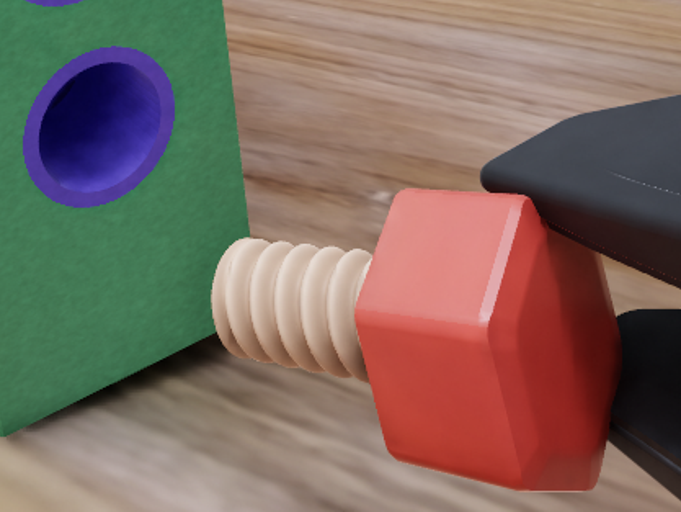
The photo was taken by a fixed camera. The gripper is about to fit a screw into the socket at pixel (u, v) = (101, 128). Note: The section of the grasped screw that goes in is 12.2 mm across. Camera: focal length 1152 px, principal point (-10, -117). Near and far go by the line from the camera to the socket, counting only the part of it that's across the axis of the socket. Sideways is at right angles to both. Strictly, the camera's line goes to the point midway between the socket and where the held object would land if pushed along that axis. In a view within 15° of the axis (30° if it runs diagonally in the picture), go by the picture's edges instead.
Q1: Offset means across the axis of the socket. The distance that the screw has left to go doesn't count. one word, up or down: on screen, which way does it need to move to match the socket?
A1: up
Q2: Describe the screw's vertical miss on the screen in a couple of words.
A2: Too far down
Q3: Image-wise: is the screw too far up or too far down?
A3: Too far down
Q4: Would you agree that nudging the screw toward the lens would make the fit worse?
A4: No
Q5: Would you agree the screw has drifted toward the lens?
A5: No
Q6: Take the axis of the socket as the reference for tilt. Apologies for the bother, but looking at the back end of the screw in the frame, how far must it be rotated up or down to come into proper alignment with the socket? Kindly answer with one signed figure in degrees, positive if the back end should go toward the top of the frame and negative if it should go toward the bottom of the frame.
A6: -28°
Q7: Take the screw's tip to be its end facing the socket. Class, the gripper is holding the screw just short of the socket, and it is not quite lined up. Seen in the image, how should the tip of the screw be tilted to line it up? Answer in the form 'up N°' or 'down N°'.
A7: up 28°
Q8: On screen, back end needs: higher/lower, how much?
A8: Lower, 28°
